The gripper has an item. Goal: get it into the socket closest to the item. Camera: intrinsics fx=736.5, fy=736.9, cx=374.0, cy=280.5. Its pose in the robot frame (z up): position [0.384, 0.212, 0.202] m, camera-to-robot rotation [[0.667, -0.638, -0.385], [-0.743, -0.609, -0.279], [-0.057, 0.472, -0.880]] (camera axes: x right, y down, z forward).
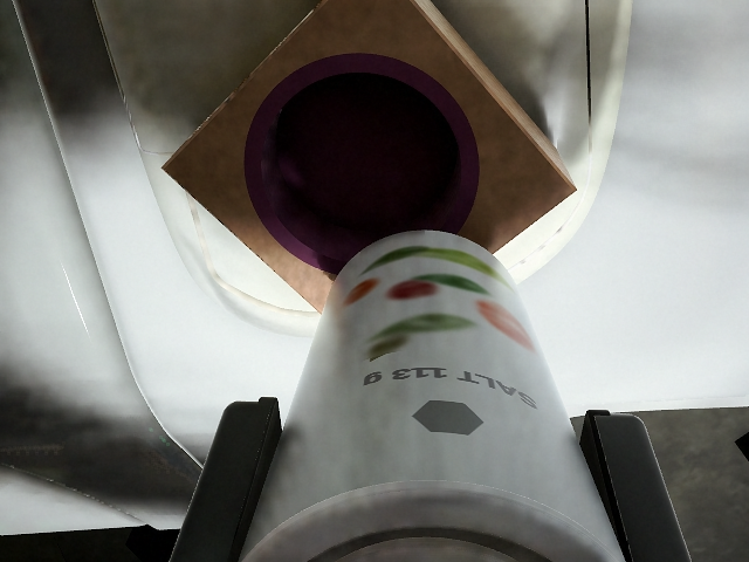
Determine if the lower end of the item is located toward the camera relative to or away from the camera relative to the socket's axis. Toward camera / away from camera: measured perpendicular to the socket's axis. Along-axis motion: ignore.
away
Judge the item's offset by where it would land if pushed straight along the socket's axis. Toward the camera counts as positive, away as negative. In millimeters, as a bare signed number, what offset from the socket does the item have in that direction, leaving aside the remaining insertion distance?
-23.4
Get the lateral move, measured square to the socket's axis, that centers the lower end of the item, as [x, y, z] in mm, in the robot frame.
[8.5, 27.0, 0.0]
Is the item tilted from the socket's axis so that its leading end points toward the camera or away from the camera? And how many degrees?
away, 9°
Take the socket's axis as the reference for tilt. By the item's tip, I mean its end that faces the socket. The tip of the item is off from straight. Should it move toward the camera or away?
toward
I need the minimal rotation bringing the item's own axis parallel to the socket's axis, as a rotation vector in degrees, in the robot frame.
[6, -7, 0]
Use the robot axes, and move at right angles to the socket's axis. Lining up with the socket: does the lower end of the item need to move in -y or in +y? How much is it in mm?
+y, 27.0 mm
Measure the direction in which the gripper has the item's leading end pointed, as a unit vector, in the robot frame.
[-0.12, -0.11, -0.99]
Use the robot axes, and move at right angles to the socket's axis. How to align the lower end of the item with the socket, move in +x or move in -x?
+x
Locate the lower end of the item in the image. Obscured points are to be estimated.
[423, 327]
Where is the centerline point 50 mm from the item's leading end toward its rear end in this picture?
[426, 462]
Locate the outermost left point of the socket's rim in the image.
[261, 165]
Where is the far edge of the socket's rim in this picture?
[355, 263]
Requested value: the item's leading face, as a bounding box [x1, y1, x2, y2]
[324, 230, 525, 416]
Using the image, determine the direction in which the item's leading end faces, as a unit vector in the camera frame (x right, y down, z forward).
[0.05, -0.32, 0.95]
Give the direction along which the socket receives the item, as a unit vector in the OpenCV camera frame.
[0.06, -0.47, 0.88]
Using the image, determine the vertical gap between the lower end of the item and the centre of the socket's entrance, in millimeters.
23.0 mm
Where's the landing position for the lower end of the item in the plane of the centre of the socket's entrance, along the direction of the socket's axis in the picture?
[423, 275]
